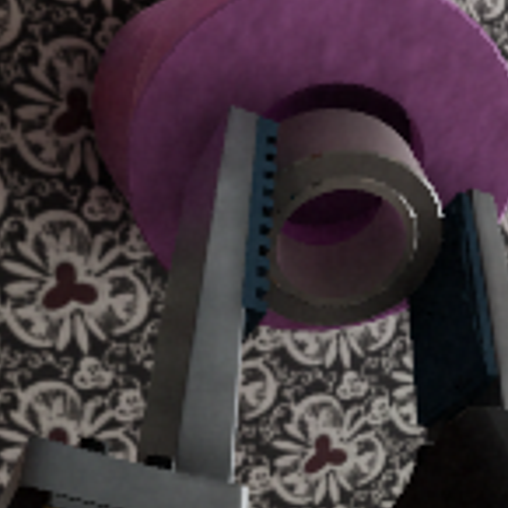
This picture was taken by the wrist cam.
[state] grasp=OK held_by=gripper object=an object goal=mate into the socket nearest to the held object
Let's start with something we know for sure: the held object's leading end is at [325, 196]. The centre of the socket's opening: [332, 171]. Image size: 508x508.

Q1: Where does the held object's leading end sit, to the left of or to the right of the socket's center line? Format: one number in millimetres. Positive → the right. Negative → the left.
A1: -3.0
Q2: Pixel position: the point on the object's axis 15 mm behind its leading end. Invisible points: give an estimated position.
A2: [338, 234]
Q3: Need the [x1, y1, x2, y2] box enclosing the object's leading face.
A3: [228, 108, 418, 274]
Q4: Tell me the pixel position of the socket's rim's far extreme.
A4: [357, 246]
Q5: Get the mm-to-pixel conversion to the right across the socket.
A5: 4.8
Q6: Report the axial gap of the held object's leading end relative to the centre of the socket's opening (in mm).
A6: 4.6 mm
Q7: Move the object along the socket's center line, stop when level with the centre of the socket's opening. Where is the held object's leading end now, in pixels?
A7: [322, 185]
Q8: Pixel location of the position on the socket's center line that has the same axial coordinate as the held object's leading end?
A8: [336, 182]
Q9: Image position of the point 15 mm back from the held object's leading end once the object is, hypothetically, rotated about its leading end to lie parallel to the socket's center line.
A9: [338, 234]
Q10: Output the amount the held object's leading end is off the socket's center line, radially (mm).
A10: 3.8 mm
